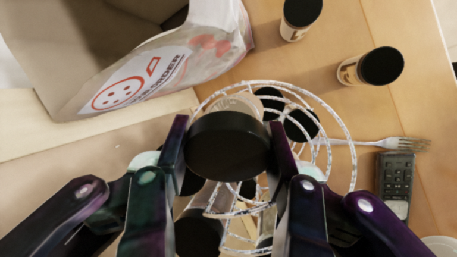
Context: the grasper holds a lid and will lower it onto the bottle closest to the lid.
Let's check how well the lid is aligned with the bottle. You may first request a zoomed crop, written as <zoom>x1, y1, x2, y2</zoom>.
<zoom>130, 80, 290, 240</zoom>
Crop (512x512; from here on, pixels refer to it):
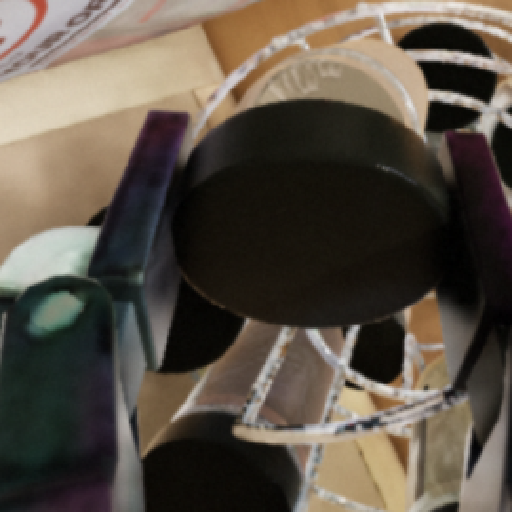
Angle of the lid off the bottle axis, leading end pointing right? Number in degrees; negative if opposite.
-8
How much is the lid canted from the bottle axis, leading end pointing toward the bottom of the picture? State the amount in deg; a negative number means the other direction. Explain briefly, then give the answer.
Leading end at x=313, y=199
10 mm back along its center line: x=312, y=246
If it were straight, that would be at x=300, y=217
The difference has a component of 31.8 px toward the bottom of the picture
At about 5.98 px/mm, that's 31.8 / 5.98 = 5.3 mm
Its tail end leans asin(5.3 / 10) = 32° that way, so its leading end points toward the top of the picture
=> -32
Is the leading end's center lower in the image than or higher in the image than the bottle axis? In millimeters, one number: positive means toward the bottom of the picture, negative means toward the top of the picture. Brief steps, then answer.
Leading end at x=313, y=199, bottle at x=326, y=141
Gap along the axis ≈ 37.4 mm
Pushed straight on, it lands at x=346, y=155
Its miss has a component of 12.8 px toward the bottom of the picture
Scale that way ≈ 4.25 px/mm
Offset = 12.8 / 4.25 = 3.0 mm
=> +3.0
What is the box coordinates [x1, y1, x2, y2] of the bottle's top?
[250, 61, 406, 217]
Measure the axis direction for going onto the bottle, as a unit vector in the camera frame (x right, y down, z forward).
[0.20, -0.21, 0.96]
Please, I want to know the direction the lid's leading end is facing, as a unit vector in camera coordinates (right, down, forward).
[0.02, -0.70, 0.72]
